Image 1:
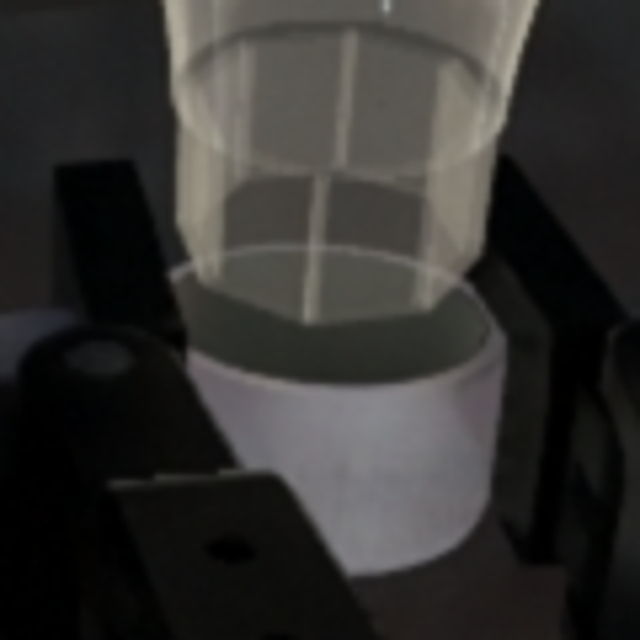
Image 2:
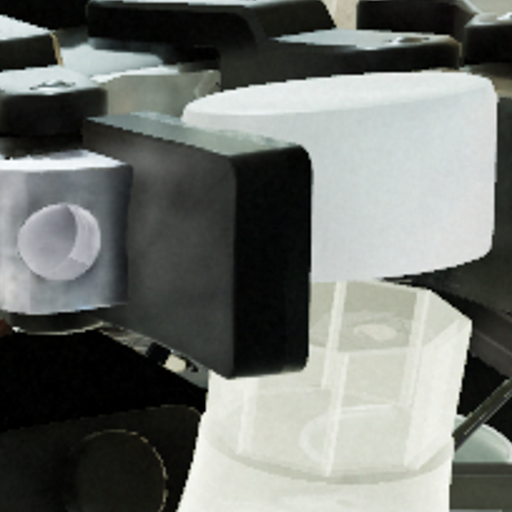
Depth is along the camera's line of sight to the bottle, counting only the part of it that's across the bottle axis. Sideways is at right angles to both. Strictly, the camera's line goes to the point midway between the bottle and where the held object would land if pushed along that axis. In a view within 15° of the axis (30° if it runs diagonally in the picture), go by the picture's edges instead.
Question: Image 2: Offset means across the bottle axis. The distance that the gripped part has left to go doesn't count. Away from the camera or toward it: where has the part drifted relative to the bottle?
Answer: Away from it

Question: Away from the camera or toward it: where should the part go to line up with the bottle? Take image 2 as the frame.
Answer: Toward it

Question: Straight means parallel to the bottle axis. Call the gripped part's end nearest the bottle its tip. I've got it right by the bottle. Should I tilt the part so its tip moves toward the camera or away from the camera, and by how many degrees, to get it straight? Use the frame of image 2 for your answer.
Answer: Tip away from the camera, 8°

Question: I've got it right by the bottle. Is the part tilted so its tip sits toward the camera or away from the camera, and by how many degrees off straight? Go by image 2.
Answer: Tip toward the camera, 8°

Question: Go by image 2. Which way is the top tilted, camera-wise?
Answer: Away from the camera.

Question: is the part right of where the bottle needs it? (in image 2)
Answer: no

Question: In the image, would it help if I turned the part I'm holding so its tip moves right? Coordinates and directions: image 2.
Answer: No

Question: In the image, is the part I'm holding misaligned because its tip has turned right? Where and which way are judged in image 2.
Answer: Yes

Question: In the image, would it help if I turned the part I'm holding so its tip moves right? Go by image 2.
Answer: No
